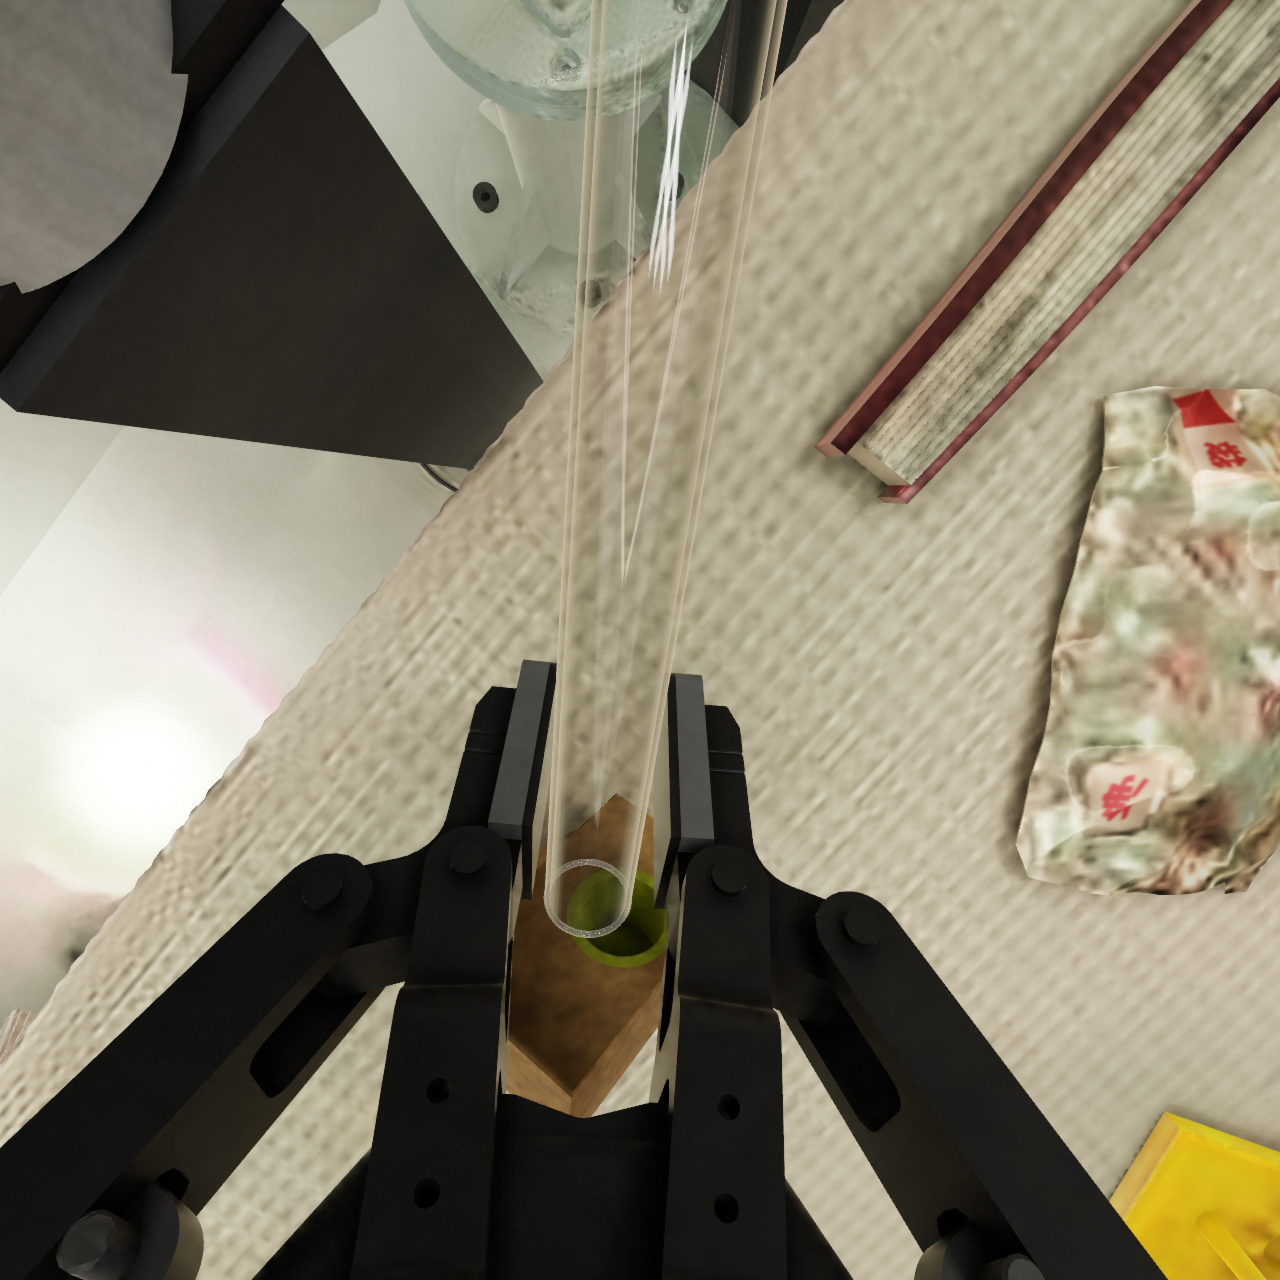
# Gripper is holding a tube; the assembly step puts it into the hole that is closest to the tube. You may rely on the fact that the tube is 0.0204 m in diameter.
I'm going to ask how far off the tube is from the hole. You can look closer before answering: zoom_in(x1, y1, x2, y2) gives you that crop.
zoom_in(320, 620, 770, 1070)
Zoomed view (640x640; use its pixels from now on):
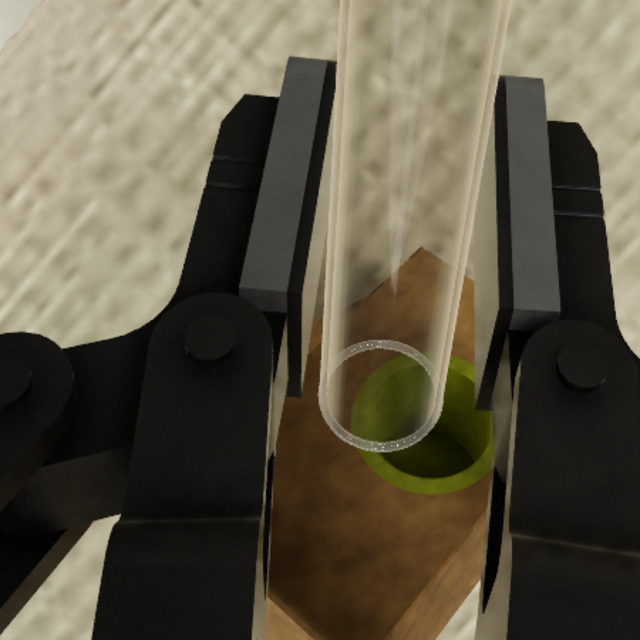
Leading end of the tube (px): (381,395)
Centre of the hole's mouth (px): (430,419)
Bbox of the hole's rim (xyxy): [367, 364, 492, 478]
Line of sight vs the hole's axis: 32 degrees
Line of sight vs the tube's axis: 33 degrees
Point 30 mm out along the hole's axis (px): (444,308)
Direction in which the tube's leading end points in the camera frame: [-0.11, 0.79, 0.61]
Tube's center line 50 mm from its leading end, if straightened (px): (398,183)
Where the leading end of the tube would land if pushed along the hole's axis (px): (378,423)
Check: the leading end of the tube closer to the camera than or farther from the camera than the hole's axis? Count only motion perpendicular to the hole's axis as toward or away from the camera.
Closer
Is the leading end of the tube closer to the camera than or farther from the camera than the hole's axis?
Closer
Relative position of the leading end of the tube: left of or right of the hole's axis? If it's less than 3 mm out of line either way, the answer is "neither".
Left
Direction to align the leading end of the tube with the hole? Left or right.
Right
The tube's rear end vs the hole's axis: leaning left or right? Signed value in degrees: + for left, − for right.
-1
